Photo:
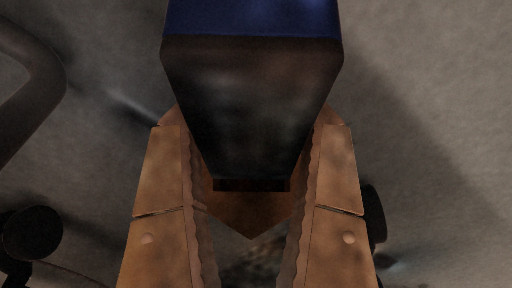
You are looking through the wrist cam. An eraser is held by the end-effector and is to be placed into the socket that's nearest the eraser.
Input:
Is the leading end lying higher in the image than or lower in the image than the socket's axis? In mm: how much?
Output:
Higher, 5 mm
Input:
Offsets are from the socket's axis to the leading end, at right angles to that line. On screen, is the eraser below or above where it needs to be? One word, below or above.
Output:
above
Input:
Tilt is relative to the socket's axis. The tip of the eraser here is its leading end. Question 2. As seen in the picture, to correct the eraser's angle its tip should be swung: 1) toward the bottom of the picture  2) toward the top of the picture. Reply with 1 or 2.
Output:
2
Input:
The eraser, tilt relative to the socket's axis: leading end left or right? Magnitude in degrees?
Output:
Left, 0.7°
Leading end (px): [251, 156]
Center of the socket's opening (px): [251, 167]
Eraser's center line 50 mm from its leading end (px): [251, 122]
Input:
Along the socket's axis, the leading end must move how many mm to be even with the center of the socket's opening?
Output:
Unclear from nearly end-on: about 4 to 25 mm. A side view would help.
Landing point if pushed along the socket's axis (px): [251, 159]
